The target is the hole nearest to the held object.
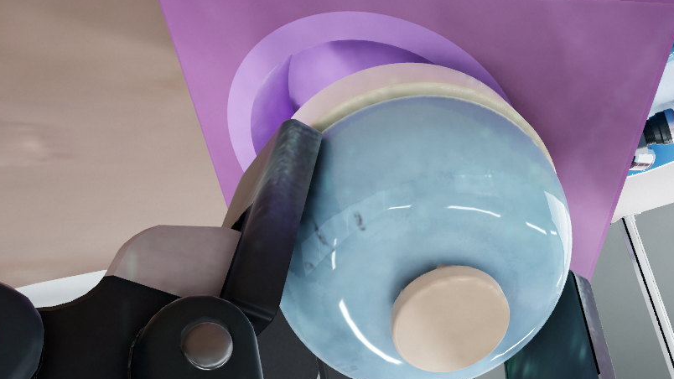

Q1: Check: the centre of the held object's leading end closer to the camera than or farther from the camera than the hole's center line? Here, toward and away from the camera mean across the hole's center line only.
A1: Closer

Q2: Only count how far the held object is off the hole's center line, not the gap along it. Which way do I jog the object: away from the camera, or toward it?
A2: away

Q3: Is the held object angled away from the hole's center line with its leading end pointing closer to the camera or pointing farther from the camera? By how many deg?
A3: 21 degrees farther

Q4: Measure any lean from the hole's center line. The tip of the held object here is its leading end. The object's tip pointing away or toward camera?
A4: away

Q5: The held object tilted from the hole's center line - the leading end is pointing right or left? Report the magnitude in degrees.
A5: 16 degrees left

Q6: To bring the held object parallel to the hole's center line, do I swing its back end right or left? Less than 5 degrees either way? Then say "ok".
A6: Left
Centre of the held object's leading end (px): (404, 201)
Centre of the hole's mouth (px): (371, 159)
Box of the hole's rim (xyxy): [250, 40, 498, 247]
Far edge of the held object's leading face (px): (375, 312)
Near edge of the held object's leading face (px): (439, 65)
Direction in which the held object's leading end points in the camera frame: [-0.18, -0.42, 0.89]
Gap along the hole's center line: 15.4 mm
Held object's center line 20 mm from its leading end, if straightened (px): (385, 264)
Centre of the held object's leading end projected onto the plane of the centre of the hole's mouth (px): (416, 162)
